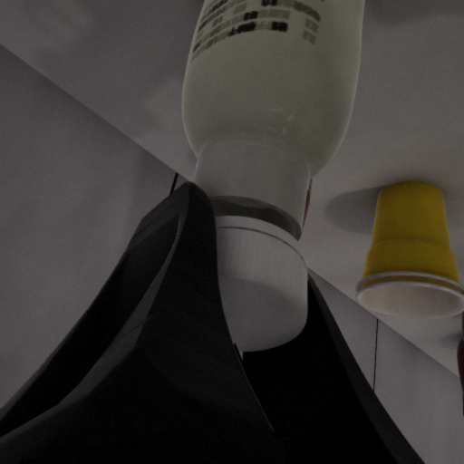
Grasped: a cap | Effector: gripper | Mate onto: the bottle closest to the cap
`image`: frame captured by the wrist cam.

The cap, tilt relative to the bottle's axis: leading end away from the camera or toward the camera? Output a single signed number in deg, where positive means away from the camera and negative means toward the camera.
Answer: 16
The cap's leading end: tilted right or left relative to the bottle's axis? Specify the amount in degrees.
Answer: left, 4°
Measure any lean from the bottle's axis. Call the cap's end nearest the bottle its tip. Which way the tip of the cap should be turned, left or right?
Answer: It should be turned to the right.
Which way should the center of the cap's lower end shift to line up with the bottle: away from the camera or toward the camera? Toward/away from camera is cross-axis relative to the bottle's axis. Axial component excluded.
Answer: toward
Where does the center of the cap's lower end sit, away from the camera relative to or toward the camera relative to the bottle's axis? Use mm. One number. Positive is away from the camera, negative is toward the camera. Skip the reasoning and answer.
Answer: 2
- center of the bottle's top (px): [242, 226]
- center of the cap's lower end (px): [236, 263]
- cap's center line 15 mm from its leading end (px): [231, 310]
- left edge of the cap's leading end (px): [166, 254]
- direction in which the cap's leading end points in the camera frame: [0.08, -0.75, 0.66]
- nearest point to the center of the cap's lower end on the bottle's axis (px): [236, 260]
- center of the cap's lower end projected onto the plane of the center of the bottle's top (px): [242, 230]
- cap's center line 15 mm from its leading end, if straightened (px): [226, 316]
